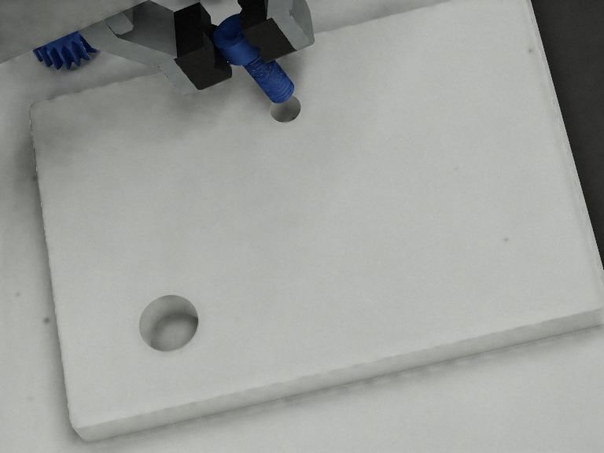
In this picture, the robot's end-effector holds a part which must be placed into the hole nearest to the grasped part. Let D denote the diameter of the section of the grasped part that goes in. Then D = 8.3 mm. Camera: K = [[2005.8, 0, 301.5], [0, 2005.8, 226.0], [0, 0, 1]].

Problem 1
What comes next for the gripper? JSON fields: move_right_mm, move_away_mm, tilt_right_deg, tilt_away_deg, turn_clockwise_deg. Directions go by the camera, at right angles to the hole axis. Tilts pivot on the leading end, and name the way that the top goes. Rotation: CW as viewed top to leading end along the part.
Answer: {"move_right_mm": -0.8, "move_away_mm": -1.5, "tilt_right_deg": 15, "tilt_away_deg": -18, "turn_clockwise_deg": 0}
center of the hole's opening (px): [285, 108]
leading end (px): [282, 92]
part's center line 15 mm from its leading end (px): [256, 60]
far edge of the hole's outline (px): [280, 95]
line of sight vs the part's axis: 51 deg
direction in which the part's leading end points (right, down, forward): [0.48, 0.55, 0.68]
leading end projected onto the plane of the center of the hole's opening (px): [286, 103]
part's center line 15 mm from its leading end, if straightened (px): [272, 66]
